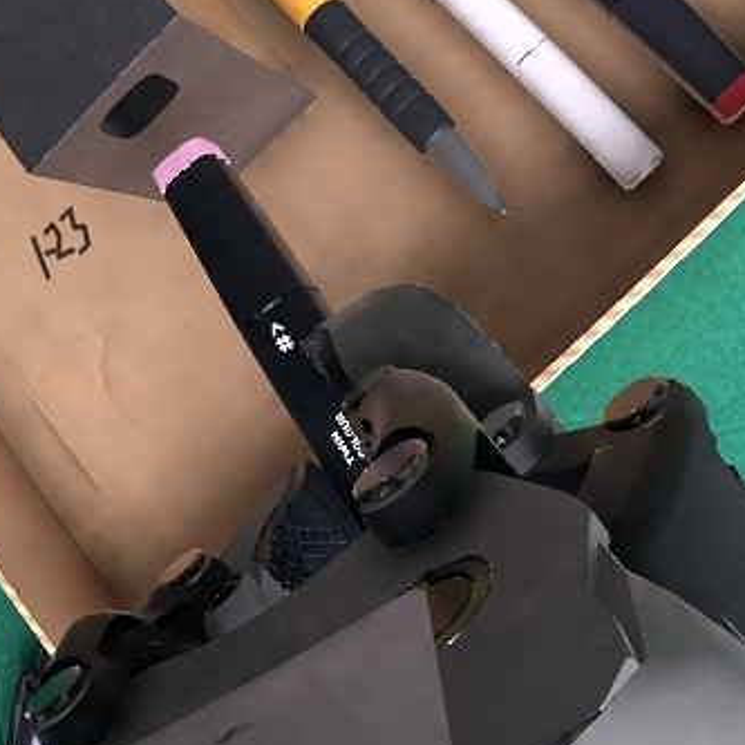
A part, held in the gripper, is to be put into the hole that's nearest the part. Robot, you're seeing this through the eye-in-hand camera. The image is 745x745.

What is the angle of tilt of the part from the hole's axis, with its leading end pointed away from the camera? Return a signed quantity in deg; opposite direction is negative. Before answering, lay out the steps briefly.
If it were straight, the part would be seen about 67° from end-on
It's seen about 63° from end-on
Its rear end leans 67 - 63 = 4° towards the camera, so its leading end points away from the camera
Final answer: 4

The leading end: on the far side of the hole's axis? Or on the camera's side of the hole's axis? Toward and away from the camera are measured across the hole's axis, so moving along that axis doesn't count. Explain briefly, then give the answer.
Leading end at (184, 158), hole at (140, 107)
Gap along the axis ≈ 11.4 mm
Pushed straight in, it lands at (150, 118)
Its miss has a component of 15.3 px away from the camera
Scale that way ≈ 2.31 px/mm
Offset = 15.3 / 2.31 = 6.6 mm
Final answer: far side

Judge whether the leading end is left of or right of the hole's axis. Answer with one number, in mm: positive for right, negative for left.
0.3

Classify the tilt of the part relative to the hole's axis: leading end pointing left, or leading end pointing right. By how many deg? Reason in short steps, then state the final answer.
Leading end at (184, 158)
50 mm back along its center line: (320, 373)
If it were straight, that would be at (349, 357)
The difference has a component of 32.6 px left
At about 5.61 px/mm, that's 32.6 / 5.61 = 5.8 mm
Its rear end leans asin(5.8 / 50) = 7° that way, so its leading end points right
Final answer: right, 7 degrees

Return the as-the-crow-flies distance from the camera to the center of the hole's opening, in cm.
19.6 cm

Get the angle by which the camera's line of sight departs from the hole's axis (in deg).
63 degrees

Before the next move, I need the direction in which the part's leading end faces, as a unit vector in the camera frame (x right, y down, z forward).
[-0.52, -0.81, 0.27]
